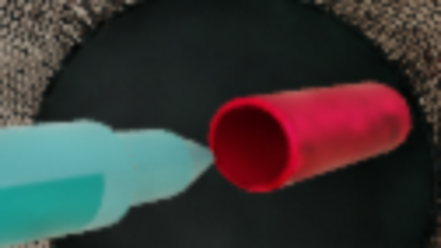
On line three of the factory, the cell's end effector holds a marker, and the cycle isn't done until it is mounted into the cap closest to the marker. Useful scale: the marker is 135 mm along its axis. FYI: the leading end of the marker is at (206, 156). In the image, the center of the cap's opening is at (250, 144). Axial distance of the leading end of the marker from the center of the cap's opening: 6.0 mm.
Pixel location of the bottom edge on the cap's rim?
(262, 184)
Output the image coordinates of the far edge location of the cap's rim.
(215, 152)
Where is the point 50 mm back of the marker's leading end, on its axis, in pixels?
(29, 182)
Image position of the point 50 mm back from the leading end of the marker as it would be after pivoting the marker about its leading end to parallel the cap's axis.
(3, 203)
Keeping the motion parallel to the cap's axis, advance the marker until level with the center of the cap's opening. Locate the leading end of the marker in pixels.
(226, 152)
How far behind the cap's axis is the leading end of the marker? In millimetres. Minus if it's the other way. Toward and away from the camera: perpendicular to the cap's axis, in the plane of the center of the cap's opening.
5
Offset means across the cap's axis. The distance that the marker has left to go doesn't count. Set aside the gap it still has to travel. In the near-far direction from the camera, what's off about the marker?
It's too far from the camera.
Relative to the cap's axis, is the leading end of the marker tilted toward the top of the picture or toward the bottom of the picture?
down
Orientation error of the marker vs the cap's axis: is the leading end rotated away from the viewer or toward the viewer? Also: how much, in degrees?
away, 7 degrees
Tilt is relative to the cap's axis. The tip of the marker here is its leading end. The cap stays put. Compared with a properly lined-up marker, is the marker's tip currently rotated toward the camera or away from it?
The tip is rotated 7° away from the camera.
